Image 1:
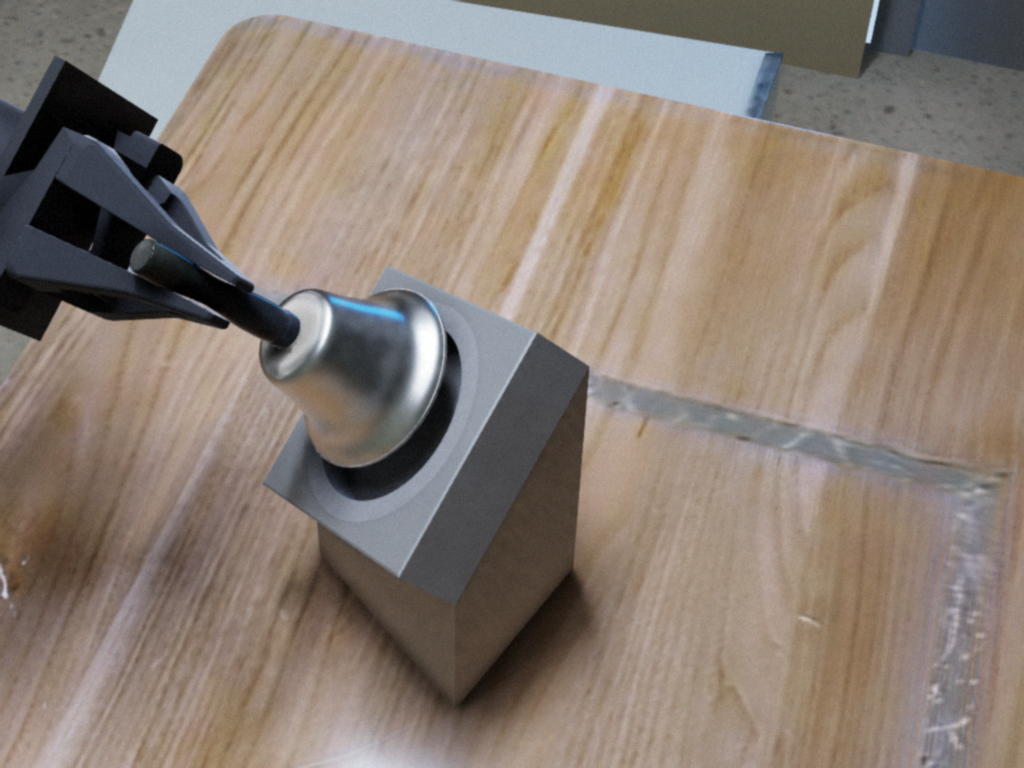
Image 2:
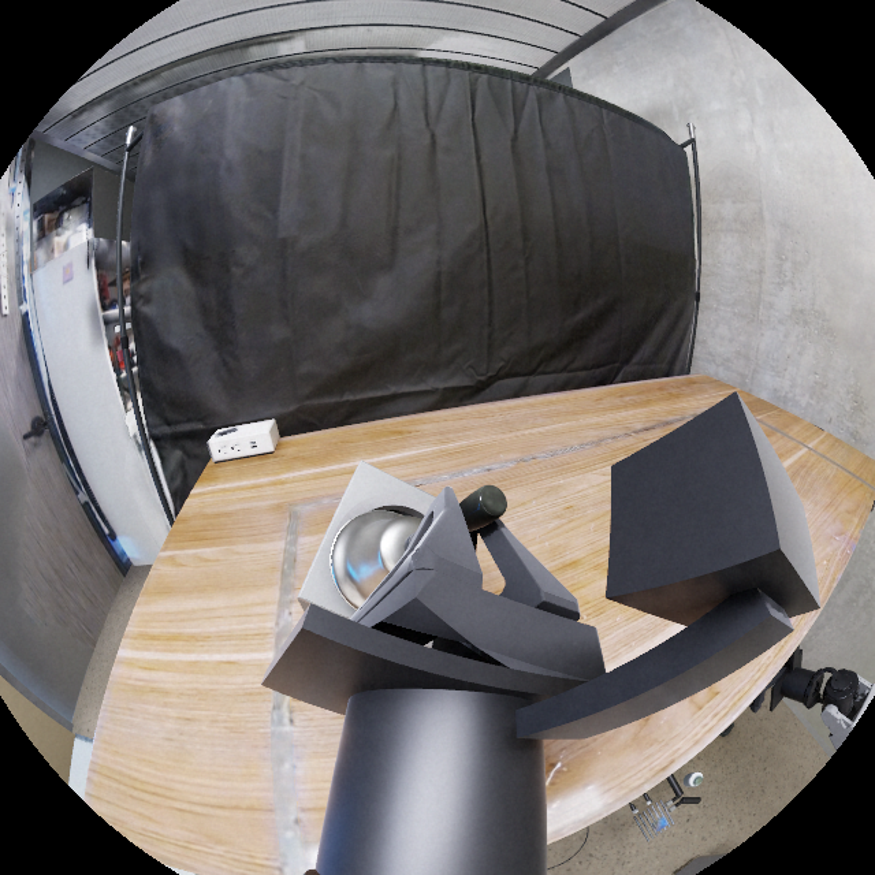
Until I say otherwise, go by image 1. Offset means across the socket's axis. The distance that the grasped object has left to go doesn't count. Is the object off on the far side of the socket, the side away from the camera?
Yes
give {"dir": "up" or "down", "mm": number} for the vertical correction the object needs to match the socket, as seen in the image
{"dir": "down", "mm": 8.4}
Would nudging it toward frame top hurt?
Yes
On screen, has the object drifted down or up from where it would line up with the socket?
Up
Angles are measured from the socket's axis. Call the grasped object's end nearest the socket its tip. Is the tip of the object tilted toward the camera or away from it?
away
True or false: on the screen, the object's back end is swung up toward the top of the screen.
False
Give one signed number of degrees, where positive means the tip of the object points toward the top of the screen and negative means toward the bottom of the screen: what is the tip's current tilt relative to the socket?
2
